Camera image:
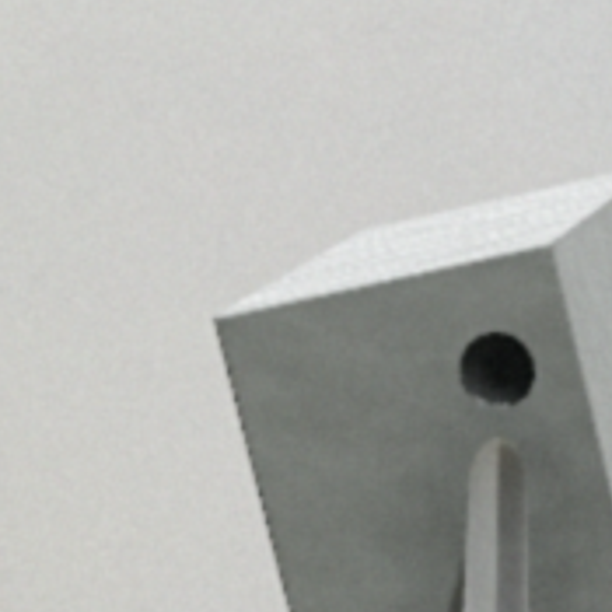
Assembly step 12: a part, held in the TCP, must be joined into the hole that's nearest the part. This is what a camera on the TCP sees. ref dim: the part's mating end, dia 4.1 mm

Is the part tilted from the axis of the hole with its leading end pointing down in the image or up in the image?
Up

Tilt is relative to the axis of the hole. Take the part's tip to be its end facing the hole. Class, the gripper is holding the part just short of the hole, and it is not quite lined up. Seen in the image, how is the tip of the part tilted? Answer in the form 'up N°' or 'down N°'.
up 7.9°

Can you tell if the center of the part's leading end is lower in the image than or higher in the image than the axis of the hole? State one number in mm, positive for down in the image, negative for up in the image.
5.4

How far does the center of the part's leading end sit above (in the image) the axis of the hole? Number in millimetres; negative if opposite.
-5.4

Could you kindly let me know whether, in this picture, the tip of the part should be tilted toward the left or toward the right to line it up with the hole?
The tip should be tilted toward the right.

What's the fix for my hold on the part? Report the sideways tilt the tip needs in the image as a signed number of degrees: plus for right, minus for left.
10.5°
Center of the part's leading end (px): (498, 446)
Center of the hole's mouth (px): (497, 370)
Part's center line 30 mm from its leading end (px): (495, 594)
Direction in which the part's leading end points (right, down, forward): [-0.04, -0.33, 0.94]

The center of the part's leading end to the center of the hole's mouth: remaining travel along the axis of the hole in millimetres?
Hard to tell when looking along the axis: roughly 0 to 6 mm. A look from the side would settle it.
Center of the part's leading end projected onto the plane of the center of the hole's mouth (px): (499, 445)
